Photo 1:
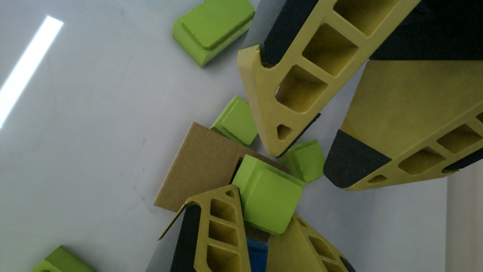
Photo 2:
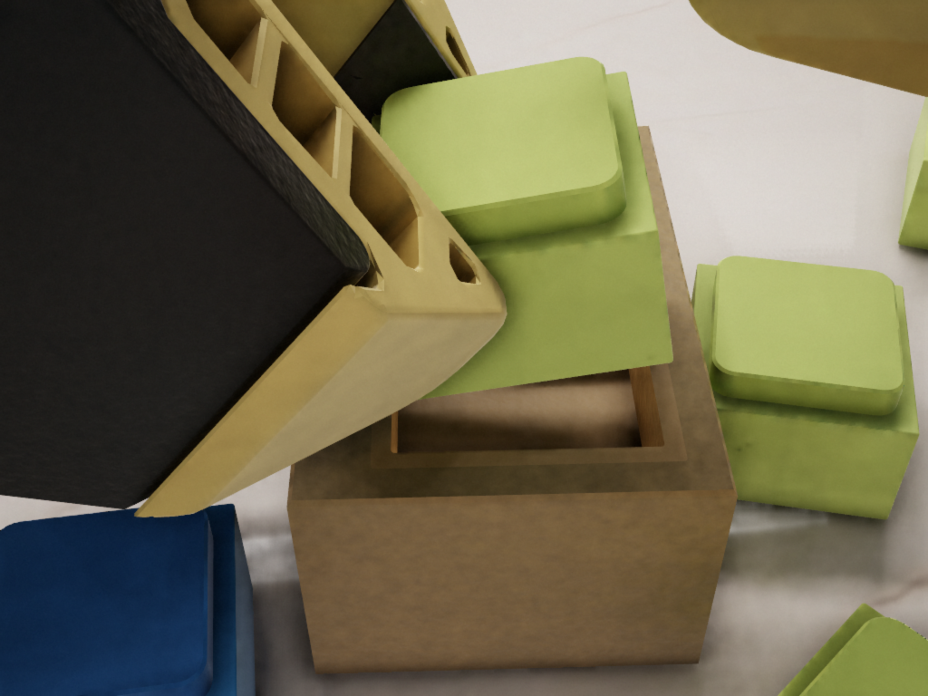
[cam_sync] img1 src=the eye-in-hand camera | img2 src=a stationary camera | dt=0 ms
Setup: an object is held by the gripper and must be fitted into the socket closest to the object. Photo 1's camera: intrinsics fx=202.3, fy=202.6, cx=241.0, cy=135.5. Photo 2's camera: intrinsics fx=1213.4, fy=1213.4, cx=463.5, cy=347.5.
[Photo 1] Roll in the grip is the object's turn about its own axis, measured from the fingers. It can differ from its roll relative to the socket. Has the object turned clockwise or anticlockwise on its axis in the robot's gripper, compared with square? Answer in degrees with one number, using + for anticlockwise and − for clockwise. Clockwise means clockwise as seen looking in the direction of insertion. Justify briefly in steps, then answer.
Across its leading end, its midline runs from (245, 212) to (267, 164)
Square in the fingers, that would run from (245, 213) to (267, 164)
So it's rolled about 1° clockwise
=> -1
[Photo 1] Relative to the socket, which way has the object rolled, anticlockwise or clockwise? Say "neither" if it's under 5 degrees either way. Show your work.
Across its leading end, its midline runs from (245, 212) to (267, 164)
Matched to the socket, that would run from (245, 213) to (267, 164)
So it's rolled about 1° clockwise
=> neither
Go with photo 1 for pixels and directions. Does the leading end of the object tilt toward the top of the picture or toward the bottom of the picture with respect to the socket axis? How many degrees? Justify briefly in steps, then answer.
Leading end at (256, 188)
20 mm back along its center line: (270, 199)
If it were straight, that would be at (273, 193)
The difference has a component of 7.5 px toward the bottom of the picture
At about 2.01 px/mm, that's 7.5 / 2.01 = 3.7 mm
Its back end leans asin(3.7 / 20) = 11° that way, so its leading end points toward the top of the picture
=> up, 11 degrees
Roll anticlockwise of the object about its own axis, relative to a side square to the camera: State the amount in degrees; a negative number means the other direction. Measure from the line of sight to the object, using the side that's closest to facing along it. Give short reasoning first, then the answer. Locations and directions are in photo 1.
Across its leading end, its midline runs from (245, 212) to (267, 164)
Square to the camera, that would run from (240, 210) to (272, 167)
So it's rolled about 13° anticlockwise
=> 13
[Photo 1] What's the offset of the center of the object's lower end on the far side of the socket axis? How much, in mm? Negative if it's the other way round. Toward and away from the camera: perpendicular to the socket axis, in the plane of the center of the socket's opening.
-1.6
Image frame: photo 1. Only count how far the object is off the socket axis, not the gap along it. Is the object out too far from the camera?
No
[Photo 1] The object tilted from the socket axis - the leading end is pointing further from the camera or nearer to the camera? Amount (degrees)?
further, 2 degrees
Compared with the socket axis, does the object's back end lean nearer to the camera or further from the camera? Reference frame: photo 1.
nearer
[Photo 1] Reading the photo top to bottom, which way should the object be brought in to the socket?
Toward the bottom
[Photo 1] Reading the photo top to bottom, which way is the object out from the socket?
Toward the top
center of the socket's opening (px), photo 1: (252, 189)
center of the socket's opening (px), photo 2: (520, 353)
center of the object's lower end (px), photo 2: (528, 293)
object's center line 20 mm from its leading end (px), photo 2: (499, 160)
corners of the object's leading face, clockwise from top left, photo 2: (406, 234), (642, 195), (674, 363), (398, 403)
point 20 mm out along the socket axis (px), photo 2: (524, 230)
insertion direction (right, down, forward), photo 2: [0.01, 0.72, 0.69]
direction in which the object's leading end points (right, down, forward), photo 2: [0.20, 0.71, 0.67]
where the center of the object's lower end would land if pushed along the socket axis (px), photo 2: (526, 344)
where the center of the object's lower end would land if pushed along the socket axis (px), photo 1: (250, 187)
